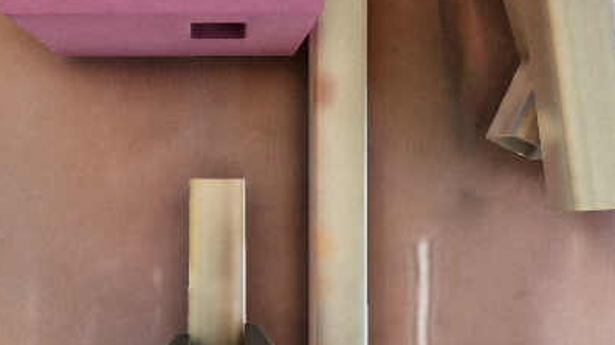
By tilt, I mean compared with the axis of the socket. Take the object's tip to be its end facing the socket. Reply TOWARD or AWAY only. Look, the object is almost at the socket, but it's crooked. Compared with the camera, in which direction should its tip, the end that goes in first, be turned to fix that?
TOWARD
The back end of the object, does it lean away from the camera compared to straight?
No
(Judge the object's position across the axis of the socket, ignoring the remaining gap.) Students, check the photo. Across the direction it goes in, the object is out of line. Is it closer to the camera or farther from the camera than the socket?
Farther
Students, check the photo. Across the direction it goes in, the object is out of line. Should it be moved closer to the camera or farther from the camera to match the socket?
Closer
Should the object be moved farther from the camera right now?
No
